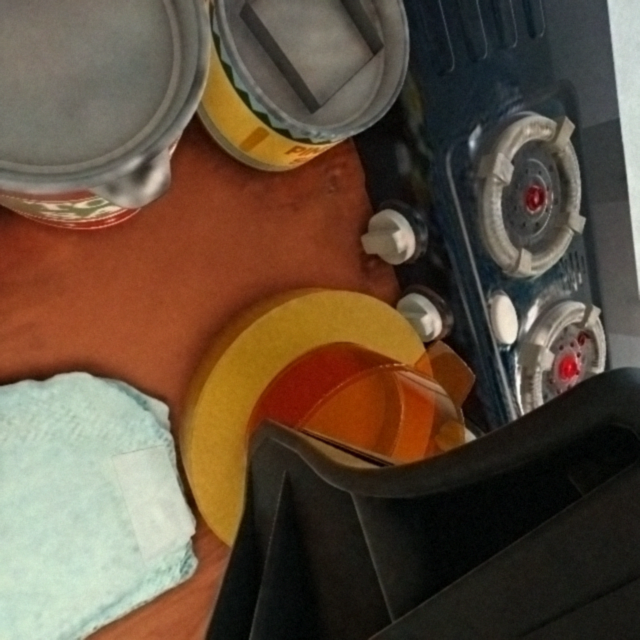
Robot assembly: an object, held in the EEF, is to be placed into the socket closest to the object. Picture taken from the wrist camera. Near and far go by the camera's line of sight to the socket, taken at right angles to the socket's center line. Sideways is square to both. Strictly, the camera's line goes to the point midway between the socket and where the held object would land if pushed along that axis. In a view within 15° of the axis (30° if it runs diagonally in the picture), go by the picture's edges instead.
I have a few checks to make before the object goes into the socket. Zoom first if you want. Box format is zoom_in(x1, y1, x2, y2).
zoom_in(100, 260, 480, 640)
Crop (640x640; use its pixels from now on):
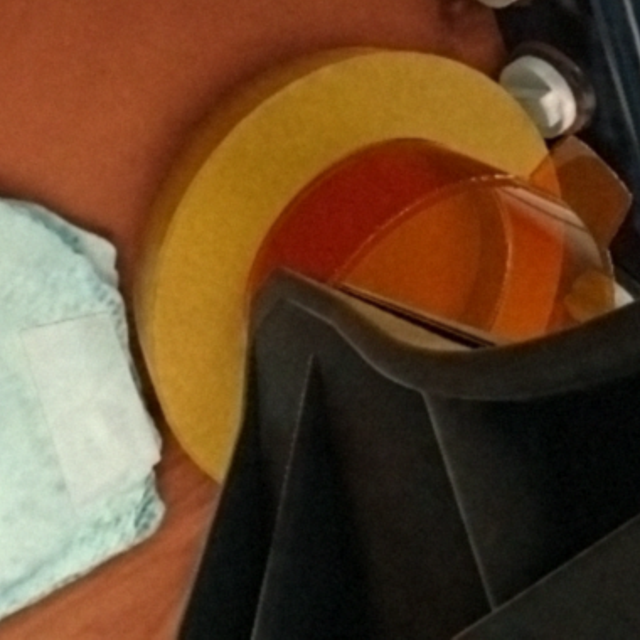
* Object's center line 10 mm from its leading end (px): (408, 304)
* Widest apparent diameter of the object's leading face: 311 px
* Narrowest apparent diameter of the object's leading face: 238 px
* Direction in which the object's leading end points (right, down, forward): [-0.45, -0.21, 0.87]
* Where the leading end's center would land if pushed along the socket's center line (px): (374, 273)
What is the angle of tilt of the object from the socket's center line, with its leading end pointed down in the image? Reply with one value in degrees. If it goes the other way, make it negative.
-4.5
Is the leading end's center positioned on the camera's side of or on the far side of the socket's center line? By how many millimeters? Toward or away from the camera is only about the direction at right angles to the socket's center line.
8 mm to the camera's side
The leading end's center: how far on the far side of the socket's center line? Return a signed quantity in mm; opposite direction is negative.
-8
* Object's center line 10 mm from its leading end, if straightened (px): (410, 301)
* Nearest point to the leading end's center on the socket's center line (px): (409, 298)
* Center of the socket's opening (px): (393, 285)
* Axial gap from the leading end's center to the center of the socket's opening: 9 mm
